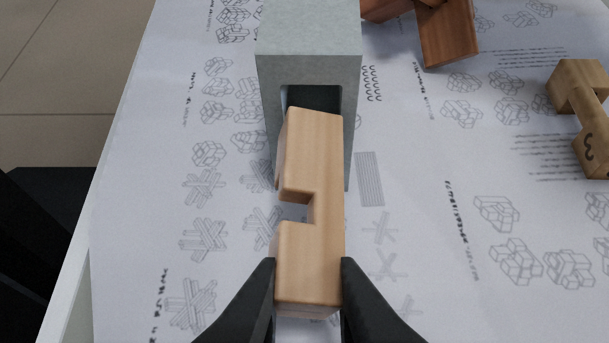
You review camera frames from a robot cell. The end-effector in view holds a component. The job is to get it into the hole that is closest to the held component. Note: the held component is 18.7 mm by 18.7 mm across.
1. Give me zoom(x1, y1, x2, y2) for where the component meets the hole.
zoom(130, 20, 430, 320)
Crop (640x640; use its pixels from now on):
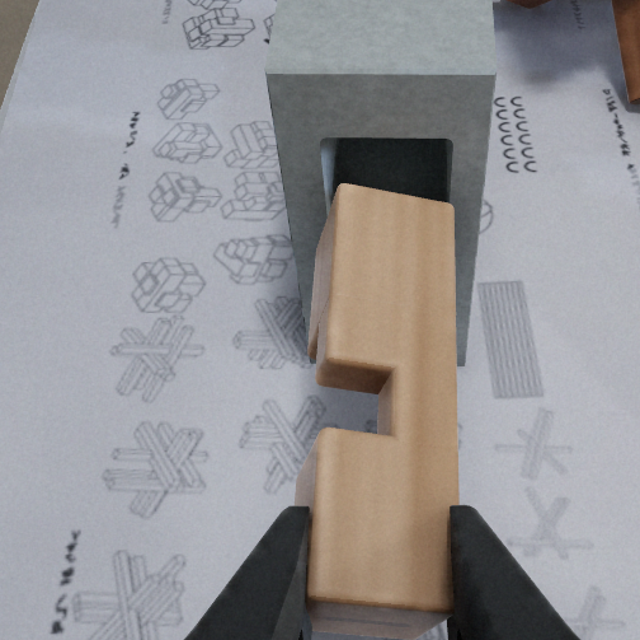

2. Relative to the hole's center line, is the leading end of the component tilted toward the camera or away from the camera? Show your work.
If it were straight, the component would be seen about 47° from end-on
It's seen about 52° from end-on
Its tail end leans 52 - 47 = 5° away from the camera, so its leading end points toward the camera
Final answer: toward

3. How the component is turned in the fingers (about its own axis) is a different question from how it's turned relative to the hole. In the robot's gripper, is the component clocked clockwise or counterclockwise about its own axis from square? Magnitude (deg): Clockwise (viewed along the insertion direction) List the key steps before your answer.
Across its leading end, its midline runs from [326, 215] to [437, 236]
Square in the fingers, that would run from [325, 224] to [440, 227]
So it's rolled about 14° clockwise
Final answer: 14 degrees clockwise

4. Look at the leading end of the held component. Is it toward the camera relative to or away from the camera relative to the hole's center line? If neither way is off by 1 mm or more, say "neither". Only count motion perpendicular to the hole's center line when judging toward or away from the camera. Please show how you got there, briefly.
Leading end at [382, 226], hole at [387, 186]
Gap along the axis ≈ 4.0 mm
Pushed straight in, it lands at [383, 208]
Its miss has a component of 21.7 px away from the camera
Scale that way ≈ 4.38 px/mm
Offset = 21.7 / 4.38 = 5.0 mm
Final answer: away

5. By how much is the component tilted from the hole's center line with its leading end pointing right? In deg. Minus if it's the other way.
0

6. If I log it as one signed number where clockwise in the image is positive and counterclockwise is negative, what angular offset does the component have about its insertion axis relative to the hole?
16°

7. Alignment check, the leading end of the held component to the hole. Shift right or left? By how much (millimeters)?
0.4 mm right

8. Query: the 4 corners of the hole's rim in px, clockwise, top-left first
[319, 137], [453, 138], [447, 230], [328, 229]

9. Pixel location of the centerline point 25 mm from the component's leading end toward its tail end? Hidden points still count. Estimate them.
[377, 361]

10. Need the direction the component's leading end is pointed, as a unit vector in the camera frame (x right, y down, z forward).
[0.04, -0.85, 0.52]

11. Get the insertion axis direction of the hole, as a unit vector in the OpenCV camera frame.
[0.04, -0.80, 0.59]

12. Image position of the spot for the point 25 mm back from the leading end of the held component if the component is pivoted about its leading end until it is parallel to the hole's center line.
[376, 353]

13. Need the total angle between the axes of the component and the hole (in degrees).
5
